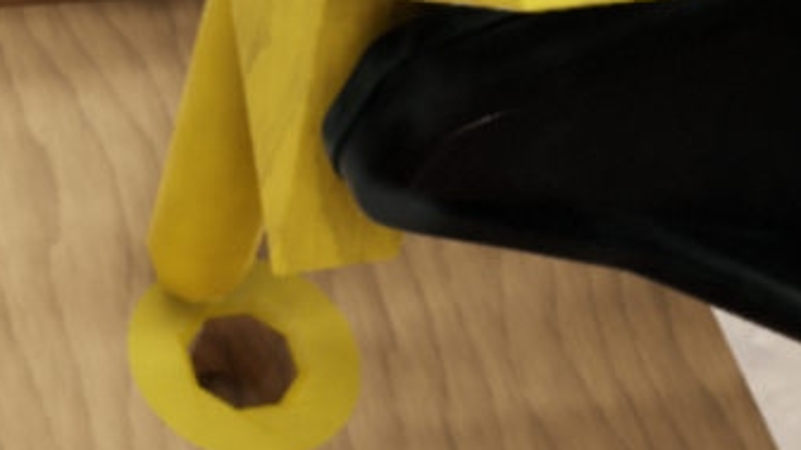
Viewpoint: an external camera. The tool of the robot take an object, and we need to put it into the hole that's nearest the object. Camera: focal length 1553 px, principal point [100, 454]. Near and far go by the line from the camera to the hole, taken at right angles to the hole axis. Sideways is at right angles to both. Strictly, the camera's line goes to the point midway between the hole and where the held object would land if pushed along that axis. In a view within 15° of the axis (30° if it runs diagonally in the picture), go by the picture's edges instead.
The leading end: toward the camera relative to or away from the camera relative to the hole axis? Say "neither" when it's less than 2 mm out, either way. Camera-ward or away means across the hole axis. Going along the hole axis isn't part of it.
Away
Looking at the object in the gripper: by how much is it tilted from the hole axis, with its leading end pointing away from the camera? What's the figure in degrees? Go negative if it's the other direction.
-2
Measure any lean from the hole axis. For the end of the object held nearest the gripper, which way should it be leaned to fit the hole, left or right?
right
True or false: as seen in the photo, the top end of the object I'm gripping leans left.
True
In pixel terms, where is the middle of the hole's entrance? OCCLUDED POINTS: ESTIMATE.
[245, 354]
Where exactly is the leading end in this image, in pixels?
[193, 270]
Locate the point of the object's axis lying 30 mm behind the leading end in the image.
[258, 53]
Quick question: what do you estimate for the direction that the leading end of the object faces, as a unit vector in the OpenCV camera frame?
[-0.13, 0.51, 0.85]
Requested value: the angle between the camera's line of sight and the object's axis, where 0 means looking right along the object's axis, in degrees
39°
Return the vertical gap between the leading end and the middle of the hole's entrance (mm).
2.9 mm
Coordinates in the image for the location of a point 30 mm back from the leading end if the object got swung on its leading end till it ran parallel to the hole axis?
[273, 71]
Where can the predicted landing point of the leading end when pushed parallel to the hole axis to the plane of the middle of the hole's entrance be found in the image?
[187, 286]
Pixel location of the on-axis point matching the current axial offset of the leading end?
[253, 340]
